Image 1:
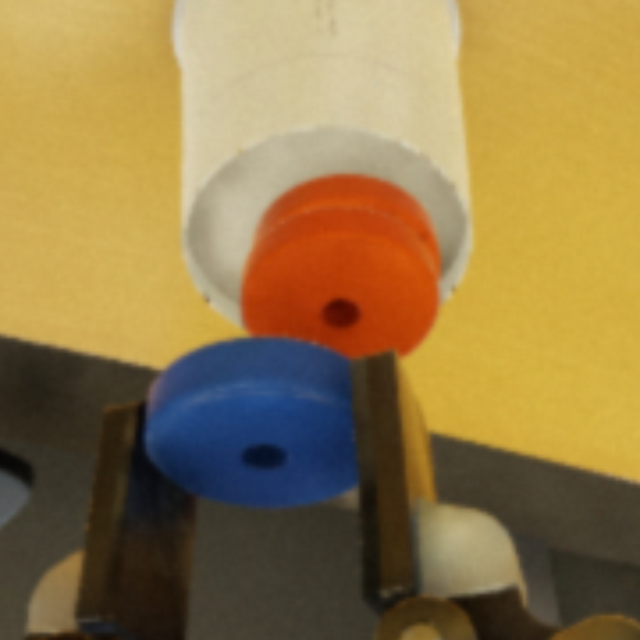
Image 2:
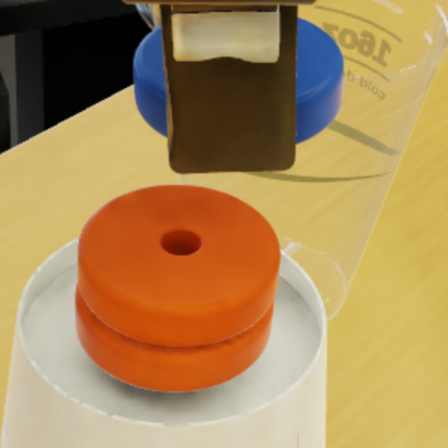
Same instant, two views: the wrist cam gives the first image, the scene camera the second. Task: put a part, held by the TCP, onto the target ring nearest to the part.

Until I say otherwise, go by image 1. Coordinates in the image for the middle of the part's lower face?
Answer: [266, 404]
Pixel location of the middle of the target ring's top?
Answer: [340, 315]
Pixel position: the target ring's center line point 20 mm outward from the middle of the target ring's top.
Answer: [344, 398]
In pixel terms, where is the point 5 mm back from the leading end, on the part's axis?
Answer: [265, 431]
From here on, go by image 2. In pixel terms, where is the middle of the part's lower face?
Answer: [239, 100]
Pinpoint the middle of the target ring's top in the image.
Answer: [181, 241]
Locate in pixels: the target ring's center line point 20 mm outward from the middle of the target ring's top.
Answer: [186, 153]
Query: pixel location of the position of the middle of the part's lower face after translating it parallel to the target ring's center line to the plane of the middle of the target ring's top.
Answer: [229, 209]
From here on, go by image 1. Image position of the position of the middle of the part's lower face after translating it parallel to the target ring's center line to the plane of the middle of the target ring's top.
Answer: [270, 296]
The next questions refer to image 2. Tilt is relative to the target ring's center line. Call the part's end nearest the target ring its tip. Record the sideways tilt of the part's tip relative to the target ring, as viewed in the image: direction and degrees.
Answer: Right, 5°
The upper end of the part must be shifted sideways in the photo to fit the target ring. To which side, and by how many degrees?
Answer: Right, 5°
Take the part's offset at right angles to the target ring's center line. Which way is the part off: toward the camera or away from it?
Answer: Away from the camera, 11 mm.
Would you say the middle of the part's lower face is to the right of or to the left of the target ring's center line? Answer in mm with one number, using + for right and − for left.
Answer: +9
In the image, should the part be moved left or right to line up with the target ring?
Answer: Left
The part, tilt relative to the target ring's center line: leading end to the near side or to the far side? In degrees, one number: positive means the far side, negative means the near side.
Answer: -1
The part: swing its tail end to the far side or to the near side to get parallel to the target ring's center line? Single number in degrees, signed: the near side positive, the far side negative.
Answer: +1
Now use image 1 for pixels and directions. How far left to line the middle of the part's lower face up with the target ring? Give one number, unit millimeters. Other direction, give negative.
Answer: -13
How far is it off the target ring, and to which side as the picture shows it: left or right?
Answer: 13 mm to the left
